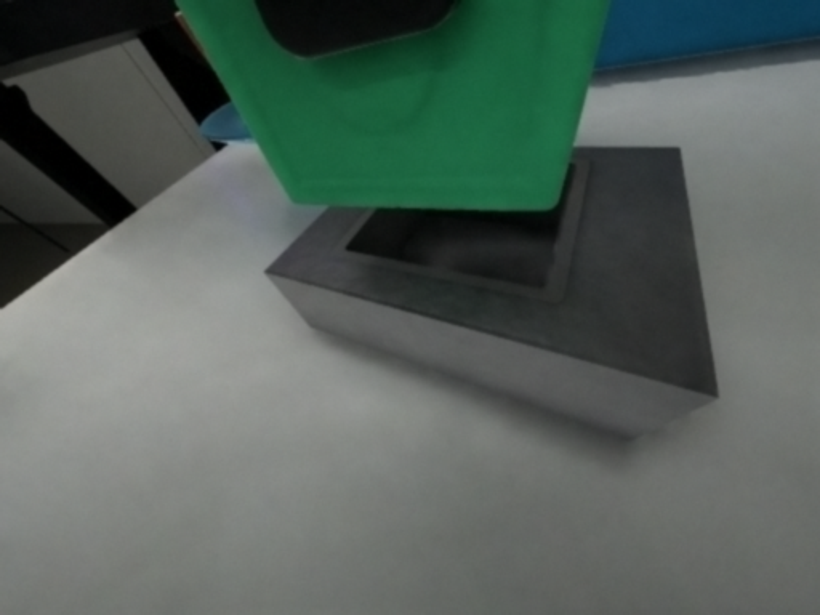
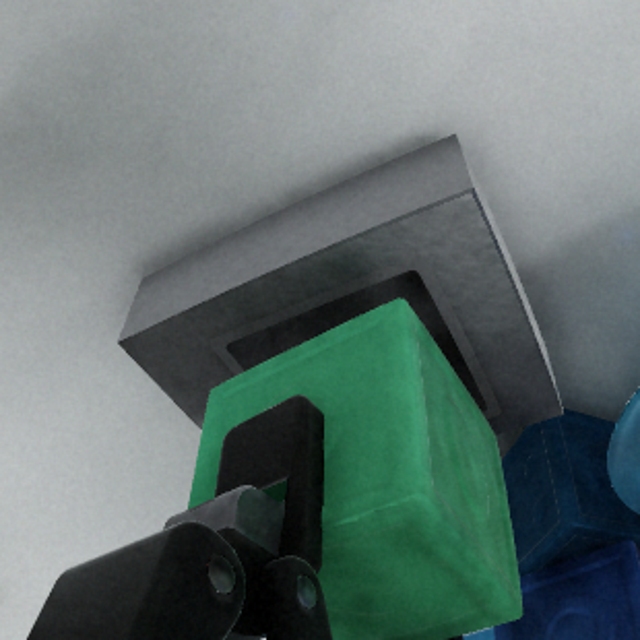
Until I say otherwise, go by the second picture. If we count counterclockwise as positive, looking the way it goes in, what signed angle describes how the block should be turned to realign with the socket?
-4°
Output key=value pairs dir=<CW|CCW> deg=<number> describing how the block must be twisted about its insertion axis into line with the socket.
dir=CW deg=4
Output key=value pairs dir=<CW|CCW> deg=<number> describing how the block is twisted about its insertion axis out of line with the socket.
dir=CCW deg=4
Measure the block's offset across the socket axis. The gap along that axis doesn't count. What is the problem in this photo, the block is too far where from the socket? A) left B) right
A
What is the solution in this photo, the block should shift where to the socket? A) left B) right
B
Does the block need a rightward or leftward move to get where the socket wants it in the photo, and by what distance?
Rightward, 1 mm
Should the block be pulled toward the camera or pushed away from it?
pushed
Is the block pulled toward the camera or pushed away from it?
pulled
